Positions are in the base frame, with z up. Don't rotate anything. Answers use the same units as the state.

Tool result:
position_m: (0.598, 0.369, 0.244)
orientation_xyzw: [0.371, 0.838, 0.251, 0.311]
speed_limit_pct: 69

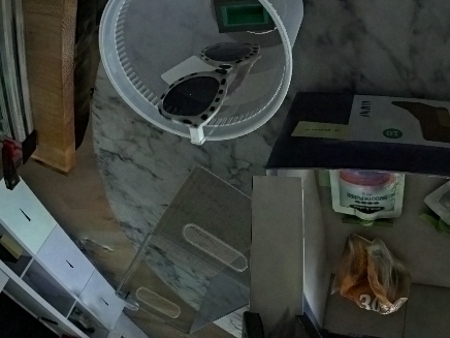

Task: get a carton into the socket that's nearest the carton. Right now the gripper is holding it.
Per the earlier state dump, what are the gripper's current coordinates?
(0.598, 0.369, 0.244)

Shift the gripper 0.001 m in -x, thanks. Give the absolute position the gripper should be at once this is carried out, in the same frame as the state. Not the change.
(0.597, 0.369, 0.244)

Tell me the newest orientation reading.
[0.371, 0.838, 0.251, 0.311]
